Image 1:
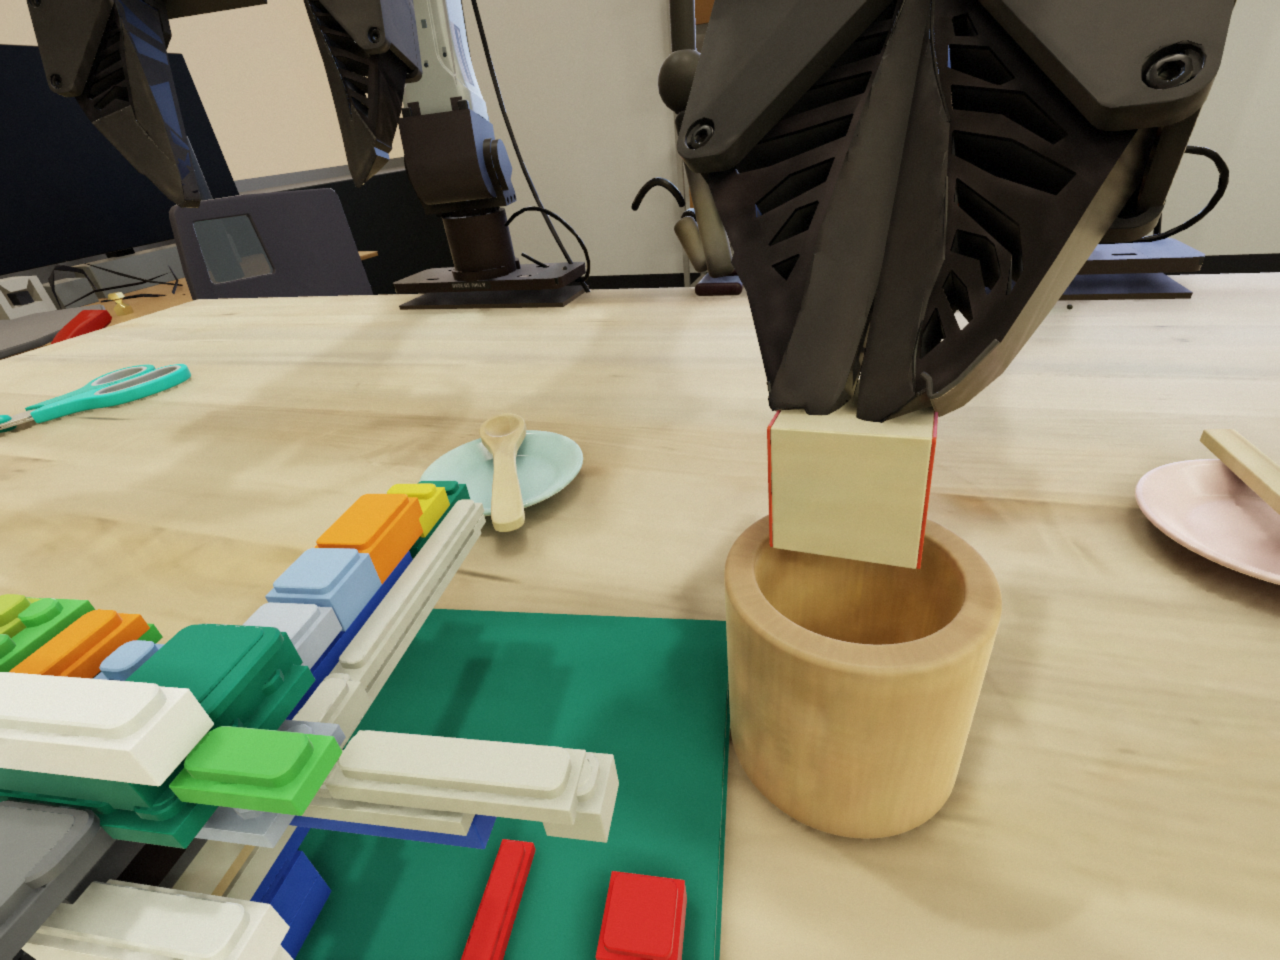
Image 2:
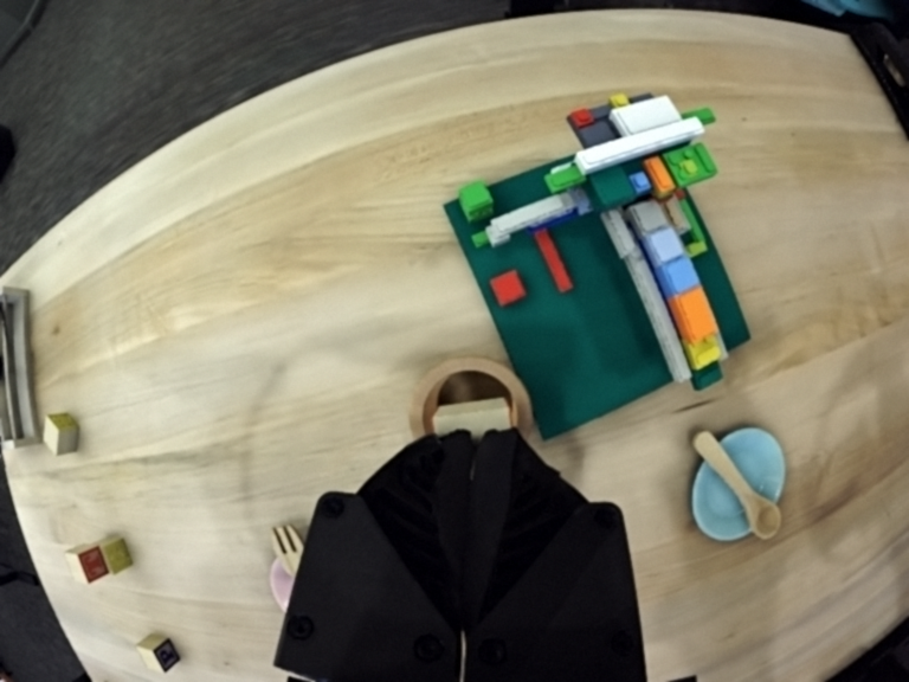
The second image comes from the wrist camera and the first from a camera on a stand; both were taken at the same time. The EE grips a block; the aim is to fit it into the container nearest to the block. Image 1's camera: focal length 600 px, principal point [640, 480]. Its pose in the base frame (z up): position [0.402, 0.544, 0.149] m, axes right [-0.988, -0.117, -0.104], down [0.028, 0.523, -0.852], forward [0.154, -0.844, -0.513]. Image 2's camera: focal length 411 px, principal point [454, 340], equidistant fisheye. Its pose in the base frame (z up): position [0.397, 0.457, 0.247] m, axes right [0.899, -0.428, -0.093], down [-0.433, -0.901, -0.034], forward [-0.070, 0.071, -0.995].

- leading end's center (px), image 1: [850, 521]
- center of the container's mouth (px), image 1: [854, 569]
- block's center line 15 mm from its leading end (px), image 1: [853, 463]
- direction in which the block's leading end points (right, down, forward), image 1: [0.12, 0.87, 0.47]
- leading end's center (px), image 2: [476, 433]
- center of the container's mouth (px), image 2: [470, 417]
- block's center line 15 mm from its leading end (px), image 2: [475, 441]
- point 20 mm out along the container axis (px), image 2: [467, 425]
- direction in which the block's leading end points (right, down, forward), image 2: [0.06, 0.01, 1.00]
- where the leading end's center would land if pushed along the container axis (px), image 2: [476, 430]
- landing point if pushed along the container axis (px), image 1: [847, 550]
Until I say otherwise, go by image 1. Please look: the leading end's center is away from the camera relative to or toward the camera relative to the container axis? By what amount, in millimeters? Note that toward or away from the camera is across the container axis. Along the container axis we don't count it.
6.3 mm away
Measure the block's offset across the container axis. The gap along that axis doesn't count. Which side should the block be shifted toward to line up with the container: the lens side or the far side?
the lens side
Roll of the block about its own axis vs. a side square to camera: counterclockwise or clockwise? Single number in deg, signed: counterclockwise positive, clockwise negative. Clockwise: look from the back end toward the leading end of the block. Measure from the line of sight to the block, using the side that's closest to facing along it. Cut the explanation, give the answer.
-6
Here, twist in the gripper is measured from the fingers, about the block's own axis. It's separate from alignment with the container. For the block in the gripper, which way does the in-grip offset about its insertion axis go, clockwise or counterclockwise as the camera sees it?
counterclockwise
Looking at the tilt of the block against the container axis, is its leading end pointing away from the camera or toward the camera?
toward
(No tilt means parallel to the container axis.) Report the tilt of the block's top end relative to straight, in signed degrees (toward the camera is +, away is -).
-2°
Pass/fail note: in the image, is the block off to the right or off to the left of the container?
Off to the left
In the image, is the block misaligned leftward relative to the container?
Yes
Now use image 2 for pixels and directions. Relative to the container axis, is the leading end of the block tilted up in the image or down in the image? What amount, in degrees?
2° up
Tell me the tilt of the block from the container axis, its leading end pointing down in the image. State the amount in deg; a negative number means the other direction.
-2
